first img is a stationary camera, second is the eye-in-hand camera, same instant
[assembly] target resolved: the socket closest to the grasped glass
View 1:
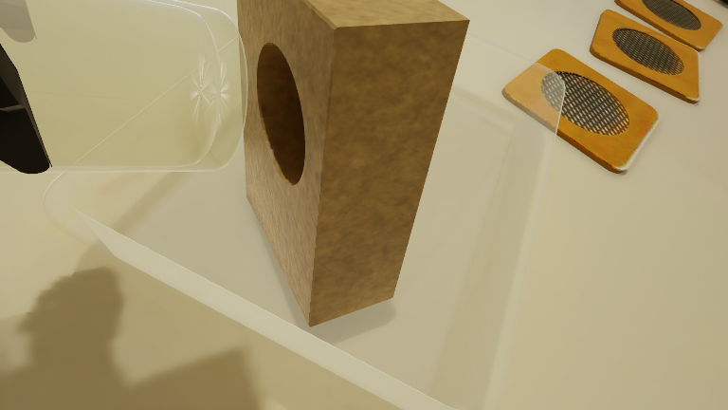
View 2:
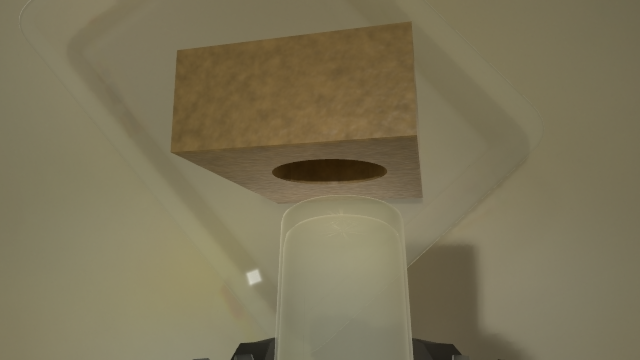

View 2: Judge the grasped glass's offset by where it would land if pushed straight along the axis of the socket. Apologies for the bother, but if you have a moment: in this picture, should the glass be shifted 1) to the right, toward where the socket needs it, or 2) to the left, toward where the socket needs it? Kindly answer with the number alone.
2

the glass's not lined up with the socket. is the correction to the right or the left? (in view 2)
to the left

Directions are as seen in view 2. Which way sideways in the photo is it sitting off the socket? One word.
right

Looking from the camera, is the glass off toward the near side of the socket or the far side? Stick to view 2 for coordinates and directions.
Near side

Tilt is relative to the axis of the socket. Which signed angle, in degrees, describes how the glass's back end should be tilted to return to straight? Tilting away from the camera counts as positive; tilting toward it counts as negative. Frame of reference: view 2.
+14°

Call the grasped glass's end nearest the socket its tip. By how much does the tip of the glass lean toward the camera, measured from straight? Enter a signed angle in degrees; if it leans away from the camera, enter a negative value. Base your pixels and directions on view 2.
-14°
